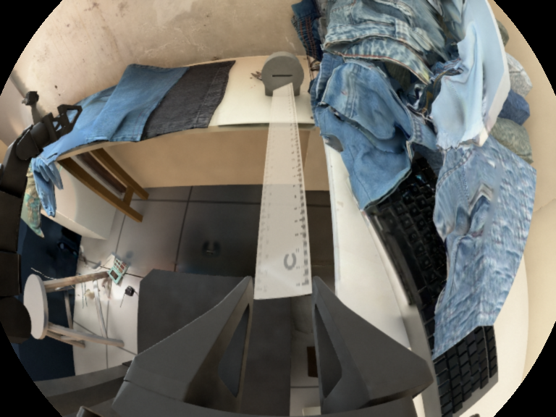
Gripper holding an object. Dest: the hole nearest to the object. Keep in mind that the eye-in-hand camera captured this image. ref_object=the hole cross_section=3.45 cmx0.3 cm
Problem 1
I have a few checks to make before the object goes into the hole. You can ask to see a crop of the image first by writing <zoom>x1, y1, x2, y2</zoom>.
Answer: <zoom>230, 50, 330, 150</zoom>
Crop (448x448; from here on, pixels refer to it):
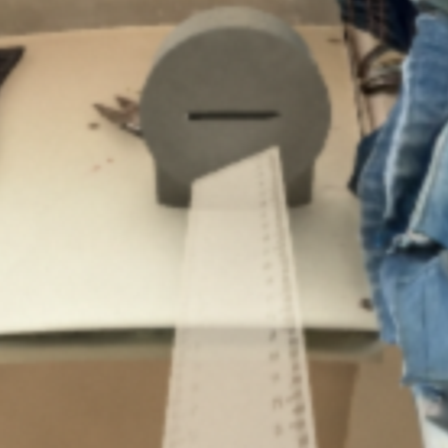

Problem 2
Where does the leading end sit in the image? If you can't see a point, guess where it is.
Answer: (236,165)

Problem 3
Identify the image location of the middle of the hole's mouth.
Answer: (235,115)

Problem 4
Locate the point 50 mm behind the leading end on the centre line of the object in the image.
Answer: (236,211)

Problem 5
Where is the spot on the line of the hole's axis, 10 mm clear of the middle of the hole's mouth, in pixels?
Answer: (235,122)

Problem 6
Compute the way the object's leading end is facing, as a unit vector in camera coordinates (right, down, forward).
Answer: [0.02, -0.78, 0.62]

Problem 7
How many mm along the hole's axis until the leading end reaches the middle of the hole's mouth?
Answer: Unclear from this far: about 0 to 33 mm. A closer look would help.

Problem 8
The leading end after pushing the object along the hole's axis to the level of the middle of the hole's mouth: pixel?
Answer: (235,161)

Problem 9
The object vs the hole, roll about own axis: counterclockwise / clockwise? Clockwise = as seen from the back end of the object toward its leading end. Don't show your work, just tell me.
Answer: counterclockwise

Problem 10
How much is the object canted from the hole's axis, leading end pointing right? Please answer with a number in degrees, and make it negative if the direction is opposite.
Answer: 0

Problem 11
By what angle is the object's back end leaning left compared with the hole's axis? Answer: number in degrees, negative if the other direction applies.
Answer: 0

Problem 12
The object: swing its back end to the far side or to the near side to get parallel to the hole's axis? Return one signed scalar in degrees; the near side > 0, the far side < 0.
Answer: -1

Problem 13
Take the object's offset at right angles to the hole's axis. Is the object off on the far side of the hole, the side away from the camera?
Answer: Yes

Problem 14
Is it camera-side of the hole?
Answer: No.
